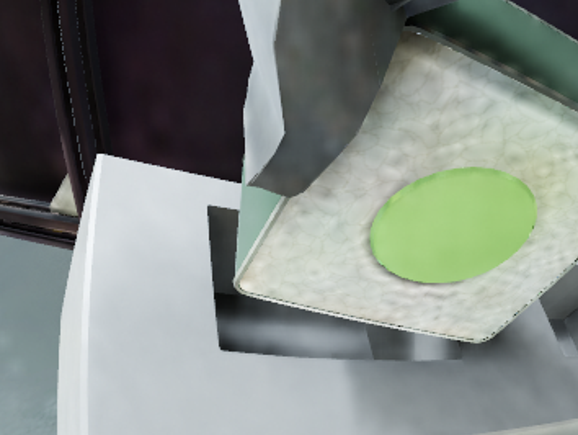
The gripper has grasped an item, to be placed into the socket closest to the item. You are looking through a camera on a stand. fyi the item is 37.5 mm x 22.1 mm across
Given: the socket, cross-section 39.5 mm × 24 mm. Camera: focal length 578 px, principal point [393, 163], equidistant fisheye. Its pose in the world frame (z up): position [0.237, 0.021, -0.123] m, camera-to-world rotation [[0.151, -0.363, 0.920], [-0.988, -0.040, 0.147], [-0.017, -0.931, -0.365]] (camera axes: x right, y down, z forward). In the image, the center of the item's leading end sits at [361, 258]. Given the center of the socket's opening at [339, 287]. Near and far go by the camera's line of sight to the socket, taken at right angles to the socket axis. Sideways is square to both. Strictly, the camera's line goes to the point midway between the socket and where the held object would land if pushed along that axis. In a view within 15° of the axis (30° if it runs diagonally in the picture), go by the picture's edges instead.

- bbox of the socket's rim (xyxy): [206, 203, 464, 360]
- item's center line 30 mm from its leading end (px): [489, 97]
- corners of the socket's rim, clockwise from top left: [206, 203], [421, 241], [464, 360], [219, 352]
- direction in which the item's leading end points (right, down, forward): [-0.51, 0.68, 0.53]
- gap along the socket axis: 8.0 mm
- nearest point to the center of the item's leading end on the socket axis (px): [365, 256]
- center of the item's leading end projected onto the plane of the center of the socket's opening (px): [335, 289]
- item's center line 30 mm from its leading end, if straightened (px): [493, 99]
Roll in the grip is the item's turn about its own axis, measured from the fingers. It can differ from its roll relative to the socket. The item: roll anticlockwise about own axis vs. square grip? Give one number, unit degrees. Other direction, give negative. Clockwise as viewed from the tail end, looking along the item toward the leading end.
-9
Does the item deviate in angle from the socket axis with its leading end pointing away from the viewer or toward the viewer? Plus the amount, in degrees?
0°
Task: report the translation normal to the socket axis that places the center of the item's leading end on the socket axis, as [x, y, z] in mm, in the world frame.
[0.7, -0.4, -0.1]
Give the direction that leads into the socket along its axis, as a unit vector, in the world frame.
[0.16, 0.56, -0.81]
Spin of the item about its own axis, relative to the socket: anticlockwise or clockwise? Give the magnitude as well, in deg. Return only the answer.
clockwise, 9°
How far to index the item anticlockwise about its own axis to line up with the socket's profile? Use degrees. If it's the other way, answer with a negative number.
9
